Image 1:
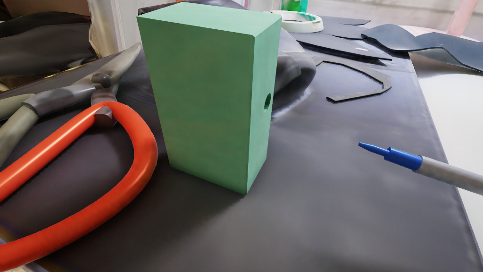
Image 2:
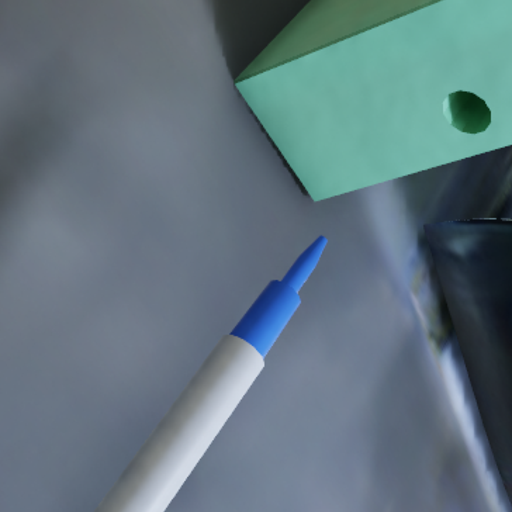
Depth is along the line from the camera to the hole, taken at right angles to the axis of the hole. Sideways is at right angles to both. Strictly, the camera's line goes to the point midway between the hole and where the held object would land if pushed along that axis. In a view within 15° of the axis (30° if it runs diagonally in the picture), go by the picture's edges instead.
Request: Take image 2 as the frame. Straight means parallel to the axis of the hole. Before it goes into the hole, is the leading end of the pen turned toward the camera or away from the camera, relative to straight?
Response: toward
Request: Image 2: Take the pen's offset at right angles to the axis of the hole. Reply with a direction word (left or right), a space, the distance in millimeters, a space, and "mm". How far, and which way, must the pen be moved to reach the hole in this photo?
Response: right 6.2 mm
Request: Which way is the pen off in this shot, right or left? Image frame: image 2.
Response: It's off to the left.
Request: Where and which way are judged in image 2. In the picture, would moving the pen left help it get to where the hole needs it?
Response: No
